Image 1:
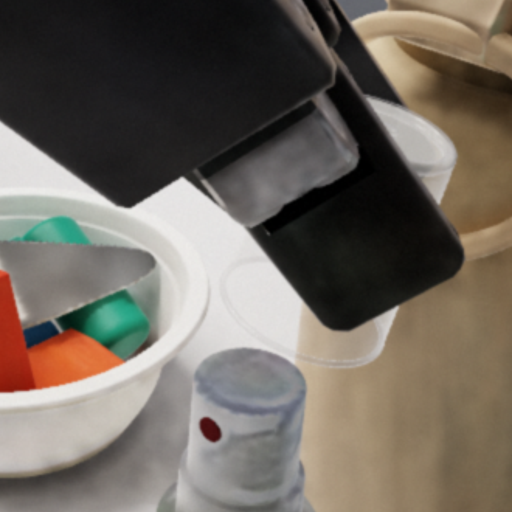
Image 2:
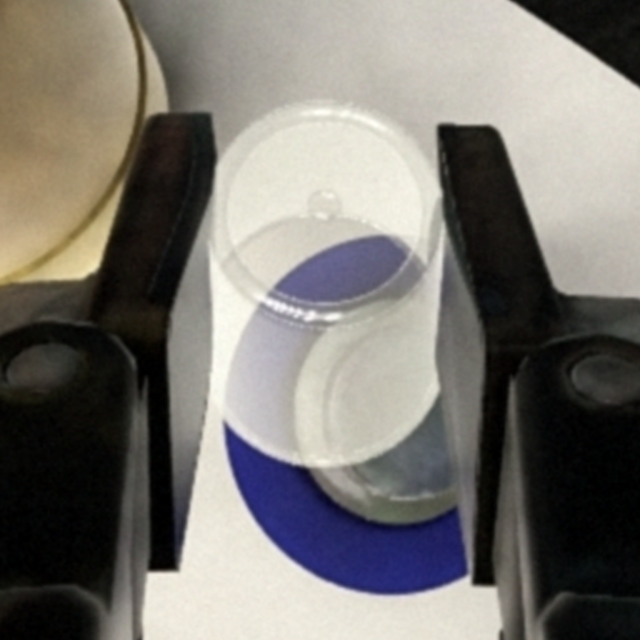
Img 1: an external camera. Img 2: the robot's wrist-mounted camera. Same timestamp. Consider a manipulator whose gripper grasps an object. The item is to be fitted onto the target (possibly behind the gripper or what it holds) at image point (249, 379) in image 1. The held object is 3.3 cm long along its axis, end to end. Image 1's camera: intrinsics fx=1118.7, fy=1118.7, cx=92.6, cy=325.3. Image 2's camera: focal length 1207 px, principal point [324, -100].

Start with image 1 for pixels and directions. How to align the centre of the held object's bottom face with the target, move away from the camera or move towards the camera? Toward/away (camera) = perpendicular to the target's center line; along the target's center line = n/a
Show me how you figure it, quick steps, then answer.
Leading end at [301, 311], target at [249, 379]
Gap along the axis ≈ 6.2 mm
Pushed straight on, it lands at [297, 343]
Its miss has a component of 41.2 px away from the camera
Scale that way ≈ 3.79 px/mm
Offset = 41.2 / 3.79 = 10.9 mm
Final answer: towards
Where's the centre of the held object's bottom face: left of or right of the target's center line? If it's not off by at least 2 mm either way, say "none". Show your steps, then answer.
Leading end at [301, 311], target at [249, 379]
Gap along the axis ≈ 6.2 mm
Pushed straight on, it lands at [297, 343]
Its miss has a component of 44.0 px right
Scale that way ≈ 6.45 px/mm
Offset = 44.0 / 6.45 = 6.8 mm
Final answer: right
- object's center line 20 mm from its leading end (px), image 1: [351, 205]
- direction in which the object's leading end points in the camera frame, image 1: [-0.27, 0.77, 0.58]
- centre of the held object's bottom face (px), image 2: [323, 331]
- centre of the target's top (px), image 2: [412, 412]
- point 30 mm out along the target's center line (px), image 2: [435, 419]
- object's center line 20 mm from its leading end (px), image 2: [323, 261]
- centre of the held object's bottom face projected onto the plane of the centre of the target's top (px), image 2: [323, 334]
